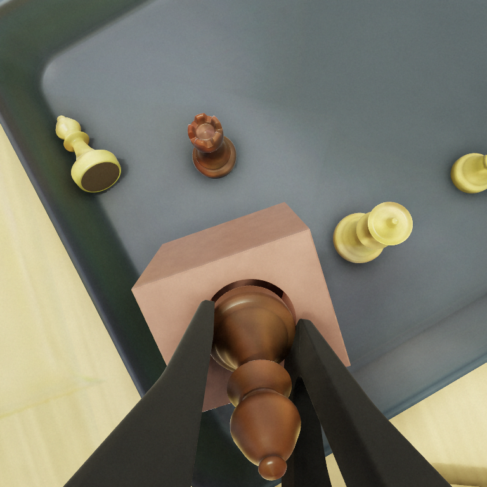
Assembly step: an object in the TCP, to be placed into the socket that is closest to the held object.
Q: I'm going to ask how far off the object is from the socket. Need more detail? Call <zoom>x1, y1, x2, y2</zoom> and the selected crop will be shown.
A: <zoom>90, 187, 390, 487</zoom>
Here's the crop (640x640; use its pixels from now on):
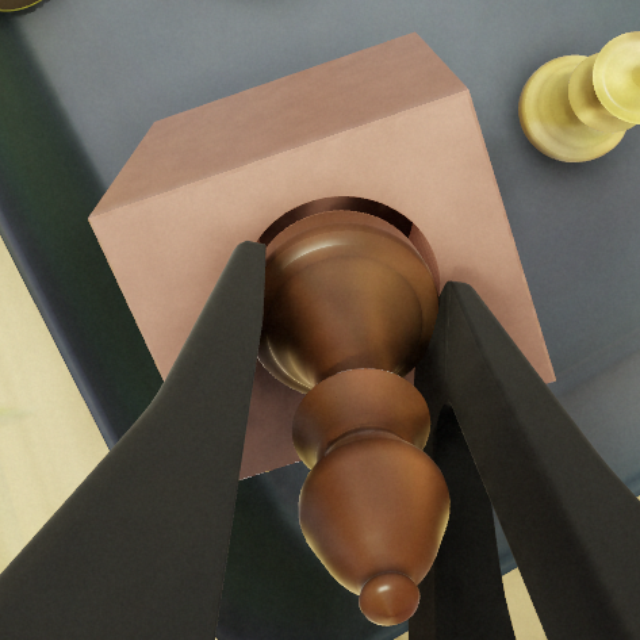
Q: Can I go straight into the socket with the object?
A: No. Swing the object's tail end 2 degrees closer to the camera, pivoting on its leading end. Shift the object 2.0 mm farther from the camera. Then slide it straight in.
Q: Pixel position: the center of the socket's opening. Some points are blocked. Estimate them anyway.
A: (341, 288)
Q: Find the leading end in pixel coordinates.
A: (338, 287)
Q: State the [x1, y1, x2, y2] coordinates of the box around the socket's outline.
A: [242, 196, 439, 374]
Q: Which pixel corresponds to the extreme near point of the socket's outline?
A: (332, 196)
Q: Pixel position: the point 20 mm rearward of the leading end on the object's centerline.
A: (353, 376)
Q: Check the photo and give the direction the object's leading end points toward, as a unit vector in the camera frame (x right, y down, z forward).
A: [-0.07, -0.30, 0.95]
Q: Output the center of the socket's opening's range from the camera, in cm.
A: 11.3 cm
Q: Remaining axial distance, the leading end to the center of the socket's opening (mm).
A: 3.3 mm
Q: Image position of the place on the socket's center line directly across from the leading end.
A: (342, 300)
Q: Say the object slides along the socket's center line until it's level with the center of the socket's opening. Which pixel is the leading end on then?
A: (337, 276)
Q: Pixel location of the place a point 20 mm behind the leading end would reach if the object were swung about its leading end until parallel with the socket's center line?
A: (346, 371)
